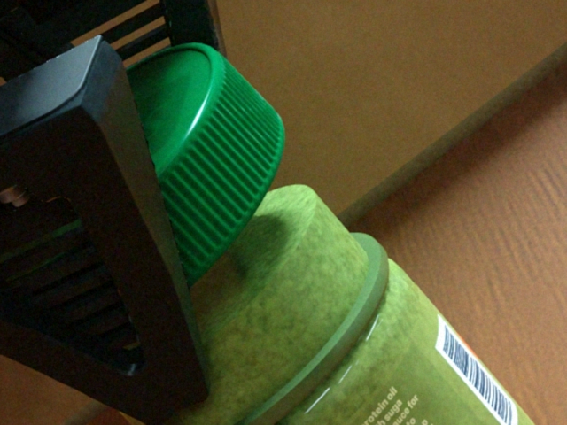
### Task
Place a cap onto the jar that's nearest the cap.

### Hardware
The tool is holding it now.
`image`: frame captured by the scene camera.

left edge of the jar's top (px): (90, 383)
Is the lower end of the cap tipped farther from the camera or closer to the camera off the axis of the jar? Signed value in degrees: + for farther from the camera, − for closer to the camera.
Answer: 7.2
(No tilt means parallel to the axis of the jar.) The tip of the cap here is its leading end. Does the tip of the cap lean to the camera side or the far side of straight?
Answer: It leans to the far side, by 7.2°.
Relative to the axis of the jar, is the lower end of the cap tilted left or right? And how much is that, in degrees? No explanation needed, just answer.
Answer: right, 2.8°
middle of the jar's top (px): (201, 283)
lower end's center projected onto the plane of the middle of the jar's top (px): (204, 281)
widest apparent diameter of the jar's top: 292 px
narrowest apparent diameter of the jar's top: 87 px
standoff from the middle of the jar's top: 1.54 cm
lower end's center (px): (155, 227)
